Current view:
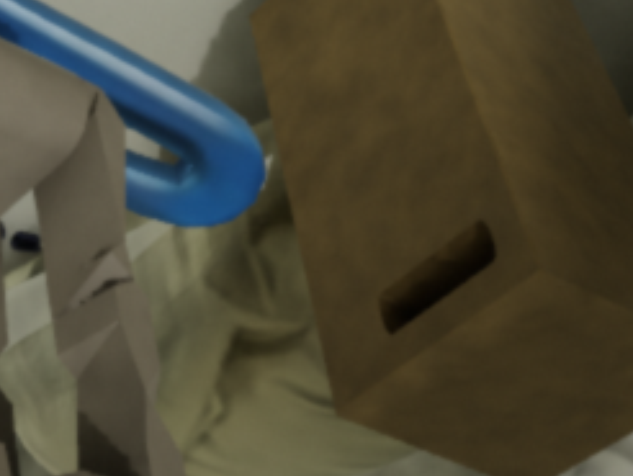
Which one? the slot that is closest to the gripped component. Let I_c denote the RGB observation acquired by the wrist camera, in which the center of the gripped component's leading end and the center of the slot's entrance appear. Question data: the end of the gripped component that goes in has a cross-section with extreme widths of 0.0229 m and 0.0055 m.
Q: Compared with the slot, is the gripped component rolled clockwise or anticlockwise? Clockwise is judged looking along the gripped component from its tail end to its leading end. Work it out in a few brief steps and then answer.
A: Across its leading end, its midline runs from [230, 218] to [272, 172]
Matched to the slot, that would run from [229, 213] to [273, 177]
So it's rolled about 11° anticlockwise
Answer: anticlockwise
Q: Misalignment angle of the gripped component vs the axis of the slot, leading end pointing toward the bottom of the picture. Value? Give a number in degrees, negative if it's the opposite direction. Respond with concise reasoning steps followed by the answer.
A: Leading end at [251, 195]
20 mm back along its center line: [146, 141]
If it were straight, that would be at [145, 149]
The difference has a component of 8.3 px toward the top of the picture
At about 6.62 px/mm, that's 8.3 / 6.62 = 1.3 mm
Its tail end leans asin(1.3 / 20) = 4° that way, so its leading end points toward the bottom of the picture
Answer: +4
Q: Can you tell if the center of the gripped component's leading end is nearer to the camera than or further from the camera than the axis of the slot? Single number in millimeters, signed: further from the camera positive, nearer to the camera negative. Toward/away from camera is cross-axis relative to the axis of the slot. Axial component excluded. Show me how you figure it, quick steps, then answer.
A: Leading end at [251, 195], slot at [435, 277]
Gap along the axis ≈ 34.5 mm
Pushed straight in, it lands at [423, 270]
Its miss has a component of 13.3 px further from the camera
Scale that way ≈ 4.47 px/mm
Offset = 13.3 / 4.47 = 3.0 mm
Answer: +3.0
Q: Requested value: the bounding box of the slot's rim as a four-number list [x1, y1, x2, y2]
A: [376, 215, 499, 338]
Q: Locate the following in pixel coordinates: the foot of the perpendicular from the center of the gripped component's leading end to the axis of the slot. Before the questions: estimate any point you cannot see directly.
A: [261, 202]
